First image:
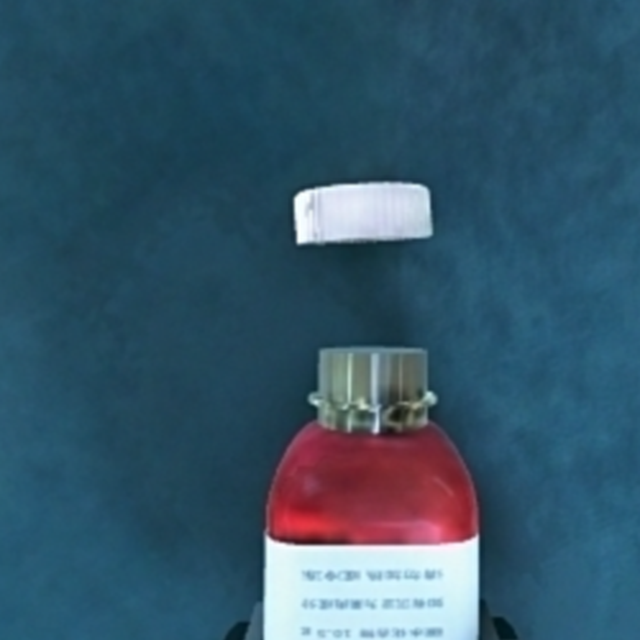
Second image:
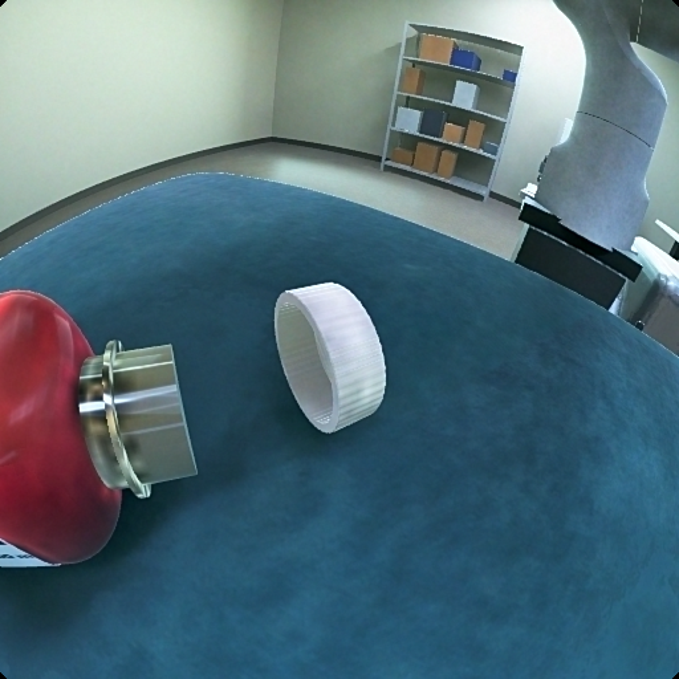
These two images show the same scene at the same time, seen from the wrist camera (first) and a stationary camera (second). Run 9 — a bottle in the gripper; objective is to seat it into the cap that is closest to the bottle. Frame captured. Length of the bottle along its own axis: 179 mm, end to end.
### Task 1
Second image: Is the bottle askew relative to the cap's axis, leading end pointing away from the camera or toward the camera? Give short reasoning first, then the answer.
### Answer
Leading end at (182, 409)
50 mm back along its center line: (12, 436)
If it were straight, that would be at (22, 459)
The difference has a component of 4.3 px toward the camera
At about 1.8 px/mm, that's 4.3 / 1.8 = 2.4 mm
Its back end leans asin(2.4 / 50) = 3° that way, so its leading end points away from the camera
Answer: Away
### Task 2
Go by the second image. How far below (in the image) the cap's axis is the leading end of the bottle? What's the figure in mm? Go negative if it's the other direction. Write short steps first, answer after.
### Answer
Leading end at (182, 409), cap at (301, 364)
Gap along the axis ≈ 33.6 mm
Pushed straight in, it lands at (301, 370)
Its miss has a component of 5.8 px down in the image
Scale that way ≈ 3.7 px/mm
Offset = 5.8 / 3.7 = 1.6 mm
Answer: 1.6
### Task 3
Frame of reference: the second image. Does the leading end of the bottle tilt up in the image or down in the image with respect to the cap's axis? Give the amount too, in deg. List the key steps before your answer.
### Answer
Leading end at (182, 409)
50 mm back along its center line: (12, 436)
If it were straight, that would be at (22, 459)
The difference has a component of 24.3 px up in the image
At about 3.92 px/mm, that's 24.3 / 3.92 = 6.2 mm
Its back end leans asin(6.2 / 50) = 7° that way, so its leading end points down in the image
Answer: Down, 7°
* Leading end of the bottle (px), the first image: (373, 350)
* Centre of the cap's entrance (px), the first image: (365, 240)
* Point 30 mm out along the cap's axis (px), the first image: (371, 339)
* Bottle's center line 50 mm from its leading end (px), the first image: (371, 513)
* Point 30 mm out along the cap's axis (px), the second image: (193, 399)
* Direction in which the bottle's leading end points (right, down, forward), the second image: [0.87, -0.14, 0.47]
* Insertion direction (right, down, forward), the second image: [0.86, -0.27, 0.44]
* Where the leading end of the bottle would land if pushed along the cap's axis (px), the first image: (366, 240)
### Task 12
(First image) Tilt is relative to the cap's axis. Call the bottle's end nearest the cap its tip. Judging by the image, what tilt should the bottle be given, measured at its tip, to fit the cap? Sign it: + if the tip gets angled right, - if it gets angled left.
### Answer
-4°
